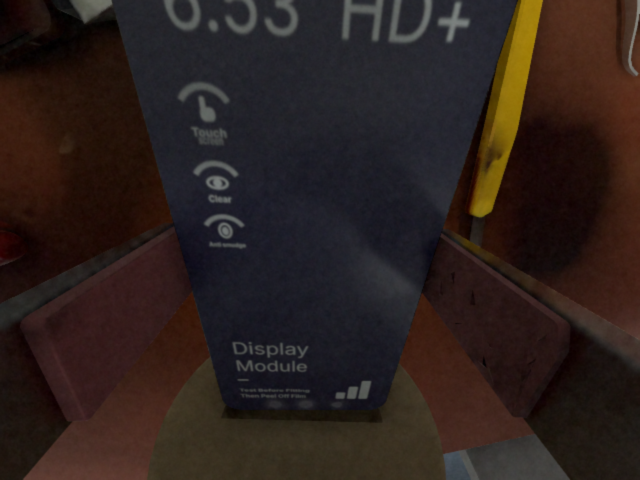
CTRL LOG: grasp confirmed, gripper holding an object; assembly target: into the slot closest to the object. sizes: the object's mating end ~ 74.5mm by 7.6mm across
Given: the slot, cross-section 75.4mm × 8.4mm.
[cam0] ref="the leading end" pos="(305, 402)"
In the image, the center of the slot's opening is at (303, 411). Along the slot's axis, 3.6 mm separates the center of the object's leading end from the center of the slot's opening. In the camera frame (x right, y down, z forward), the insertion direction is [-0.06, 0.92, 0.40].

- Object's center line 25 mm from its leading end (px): (306, 371)
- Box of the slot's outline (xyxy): [221, 400, 380, 422]
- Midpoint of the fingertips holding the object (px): (309, 260)
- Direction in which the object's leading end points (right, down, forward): [-0.05, 0.86, 0.50]
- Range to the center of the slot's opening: 14.6 cm
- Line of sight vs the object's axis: 27 deg
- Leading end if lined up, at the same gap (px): (303, 406)
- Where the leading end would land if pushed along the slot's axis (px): (304, 407)

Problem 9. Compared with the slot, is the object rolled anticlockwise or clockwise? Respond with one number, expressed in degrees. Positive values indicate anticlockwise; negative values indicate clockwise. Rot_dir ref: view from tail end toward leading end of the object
1

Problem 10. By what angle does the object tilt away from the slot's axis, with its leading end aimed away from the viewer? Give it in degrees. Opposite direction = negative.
7

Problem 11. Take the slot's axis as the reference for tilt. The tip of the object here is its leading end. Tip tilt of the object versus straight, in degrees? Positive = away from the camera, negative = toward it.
+7°

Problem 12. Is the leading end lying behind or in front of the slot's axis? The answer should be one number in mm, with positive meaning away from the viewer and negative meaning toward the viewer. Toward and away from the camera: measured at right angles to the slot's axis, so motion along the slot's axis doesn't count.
2

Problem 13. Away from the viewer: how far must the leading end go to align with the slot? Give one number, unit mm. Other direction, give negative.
-2

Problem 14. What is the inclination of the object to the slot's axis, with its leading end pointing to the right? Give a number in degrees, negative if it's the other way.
1
